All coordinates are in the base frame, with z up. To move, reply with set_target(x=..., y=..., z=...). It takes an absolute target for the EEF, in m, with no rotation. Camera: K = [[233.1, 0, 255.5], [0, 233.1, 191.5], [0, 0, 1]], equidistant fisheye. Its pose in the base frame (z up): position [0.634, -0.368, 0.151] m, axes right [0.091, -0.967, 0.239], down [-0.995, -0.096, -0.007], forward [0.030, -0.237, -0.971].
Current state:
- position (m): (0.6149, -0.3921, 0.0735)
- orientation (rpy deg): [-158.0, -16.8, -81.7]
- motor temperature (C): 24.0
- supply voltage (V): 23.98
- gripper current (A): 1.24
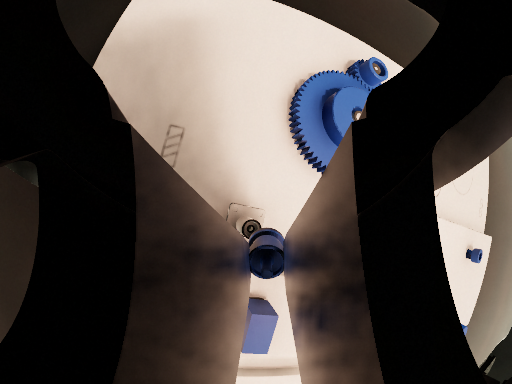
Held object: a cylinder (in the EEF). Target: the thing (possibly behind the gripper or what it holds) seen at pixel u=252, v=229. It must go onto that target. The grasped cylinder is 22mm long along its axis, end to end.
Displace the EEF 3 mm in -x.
set_target(x=0.6119, y=-0.3921, z=0.0735)
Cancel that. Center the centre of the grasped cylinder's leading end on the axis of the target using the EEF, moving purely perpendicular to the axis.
set_target(x=0.6197, y=-0.3869, z=0.0735)
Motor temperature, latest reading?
24.0 C
